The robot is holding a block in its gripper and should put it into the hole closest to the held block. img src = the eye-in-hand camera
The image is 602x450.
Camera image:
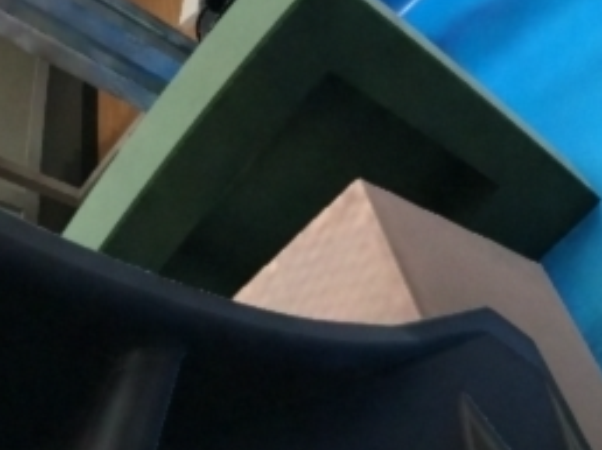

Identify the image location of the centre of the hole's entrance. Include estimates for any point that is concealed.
(337,229)
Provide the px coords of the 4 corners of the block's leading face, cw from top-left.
(161,366), (358,175), (541,264), (364,397)
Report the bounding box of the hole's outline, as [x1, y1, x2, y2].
[151, 69, 501, 338]
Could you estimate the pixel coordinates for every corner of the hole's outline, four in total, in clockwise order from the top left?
(328,69), (501,187), (344,338), (151,278)
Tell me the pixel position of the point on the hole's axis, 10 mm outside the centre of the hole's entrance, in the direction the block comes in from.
(353,261)
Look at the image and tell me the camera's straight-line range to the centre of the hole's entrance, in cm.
15.5 cm
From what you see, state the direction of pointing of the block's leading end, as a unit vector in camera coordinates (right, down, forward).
[-0.36, -0.74, 0.57]
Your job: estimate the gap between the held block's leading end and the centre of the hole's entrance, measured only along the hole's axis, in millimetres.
23.1 mm
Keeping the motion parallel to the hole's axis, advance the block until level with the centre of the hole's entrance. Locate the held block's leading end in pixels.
(324,237)
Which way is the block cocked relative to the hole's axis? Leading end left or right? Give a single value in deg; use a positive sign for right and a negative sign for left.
4.5
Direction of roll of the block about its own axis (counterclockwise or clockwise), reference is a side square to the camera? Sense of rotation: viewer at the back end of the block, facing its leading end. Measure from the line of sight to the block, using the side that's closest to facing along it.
Counterclockwise
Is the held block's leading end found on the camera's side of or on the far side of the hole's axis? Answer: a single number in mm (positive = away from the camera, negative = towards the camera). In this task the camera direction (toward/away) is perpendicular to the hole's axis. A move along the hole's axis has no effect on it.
0.4
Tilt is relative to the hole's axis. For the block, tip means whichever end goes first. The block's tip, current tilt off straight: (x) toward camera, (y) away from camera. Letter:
x
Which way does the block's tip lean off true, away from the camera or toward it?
Toward
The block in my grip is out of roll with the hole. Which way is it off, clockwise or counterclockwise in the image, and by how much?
Counterclockwise, by 1.7°.
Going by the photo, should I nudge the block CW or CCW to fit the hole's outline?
Nudge it 1.7° CW.
